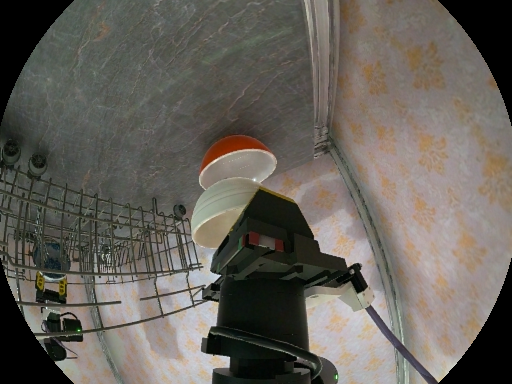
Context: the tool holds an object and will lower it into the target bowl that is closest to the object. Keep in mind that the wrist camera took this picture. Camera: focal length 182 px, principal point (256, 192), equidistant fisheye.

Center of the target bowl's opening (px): (239, 175)
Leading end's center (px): (228, 189)
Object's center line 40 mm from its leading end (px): (235, 214)
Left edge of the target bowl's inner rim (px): (202, 185)
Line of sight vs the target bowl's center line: 62°
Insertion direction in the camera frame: [-0.29, -0.89, 0.36]
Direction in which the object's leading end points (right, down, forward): [-0.29, -0.80, 0.53]
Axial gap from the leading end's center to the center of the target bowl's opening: 22.2 mm
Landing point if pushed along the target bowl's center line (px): (224, 175)
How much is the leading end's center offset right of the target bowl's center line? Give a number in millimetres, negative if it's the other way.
-19.6
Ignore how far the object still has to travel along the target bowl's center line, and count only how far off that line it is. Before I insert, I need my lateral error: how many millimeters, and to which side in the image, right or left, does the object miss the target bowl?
19.6 mm, left
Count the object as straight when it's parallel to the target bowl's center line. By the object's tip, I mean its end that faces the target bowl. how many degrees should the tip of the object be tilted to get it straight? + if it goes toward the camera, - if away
+11°
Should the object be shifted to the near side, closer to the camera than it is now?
No
